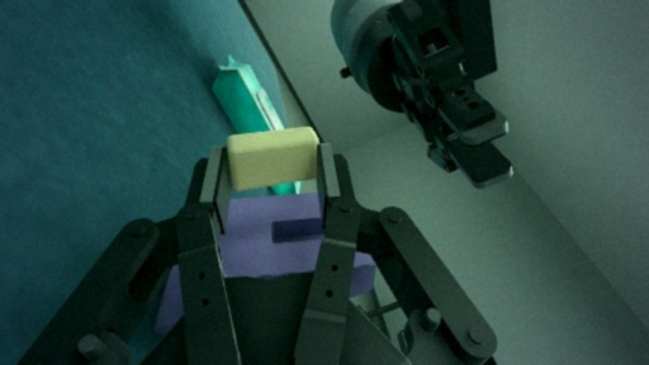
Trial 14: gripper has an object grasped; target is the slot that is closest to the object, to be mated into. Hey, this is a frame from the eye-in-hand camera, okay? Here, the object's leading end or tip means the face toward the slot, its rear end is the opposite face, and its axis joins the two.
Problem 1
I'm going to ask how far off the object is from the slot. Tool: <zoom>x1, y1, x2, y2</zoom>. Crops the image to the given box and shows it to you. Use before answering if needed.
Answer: <zoom>150, 120, 380, 350</zoom>
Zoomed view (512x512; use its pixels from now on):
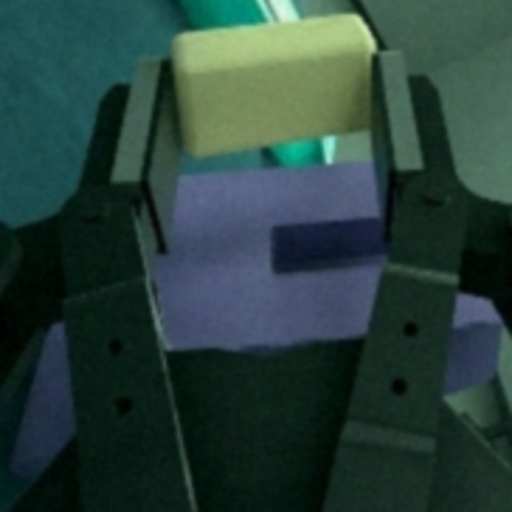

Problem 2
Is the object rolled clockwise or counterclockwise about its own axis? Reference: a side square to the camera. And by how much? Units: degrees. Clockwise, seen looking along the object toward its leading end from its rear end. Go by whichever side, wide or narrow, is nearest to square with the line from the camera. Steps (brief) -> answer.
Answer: Across its leading end, its midline runs from (184, 144) to (365, 116)
Square to the camera, that would run from (184, 137) to (367, 123)
So it's rolled about 8° counterclockwise
Answer: counterclockwise, 8°

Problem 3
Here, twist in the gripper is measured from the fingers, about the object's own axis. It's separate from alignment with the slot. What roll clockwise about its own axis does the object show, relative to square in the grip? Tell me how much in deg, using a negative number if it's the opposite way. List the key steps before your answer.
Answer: Across its leading end, its midline runs from (184, 144) to (365, 116)
Square in the fingers, that would run from (185, 134) to (368, 126)
So it's rolled about 11° counterclockwise
Answer: -11

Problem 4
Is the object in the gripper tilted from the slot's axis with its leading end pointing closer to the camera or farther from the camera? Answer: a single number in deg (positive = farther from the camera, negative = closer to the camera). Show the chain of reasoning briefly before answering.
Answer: If it were straight, the object would be seen about 54° from end-on
It's seen about 56° from end-on
Its rear end leans 56 - 54 = 2° farther from the camera, so its leading end points closer to the camera
Answer: -2

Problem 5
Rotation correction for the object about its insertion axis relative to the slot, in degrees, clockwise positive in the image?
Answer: +10

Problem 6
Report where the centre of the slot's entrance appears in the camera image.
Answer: (354, 242)

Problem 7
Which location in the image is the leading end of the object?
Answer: (277, 130)

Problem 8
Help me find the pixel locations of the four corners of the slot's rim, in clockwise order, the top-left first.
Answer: (266, 226), (434, 212), (446, 258), (266, 275)

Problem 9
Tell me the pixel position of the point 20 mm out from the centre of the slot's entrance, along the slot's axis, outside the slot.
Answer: (352, 183)

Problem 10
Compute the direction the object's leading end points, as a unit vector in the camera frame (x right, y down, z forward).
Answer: [-0.02, 0.82, 0.57]

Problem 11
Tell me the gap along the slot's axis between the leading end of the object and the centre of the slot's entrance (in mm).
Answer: 36.2 mm

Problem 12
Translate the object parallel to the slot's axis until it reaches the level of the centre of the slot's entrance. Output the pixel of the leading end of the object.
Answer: (289, 242)

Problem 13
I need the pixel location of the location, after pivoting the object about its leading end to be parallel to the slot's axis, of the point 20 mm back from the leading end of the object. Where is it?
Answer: (269, 55)
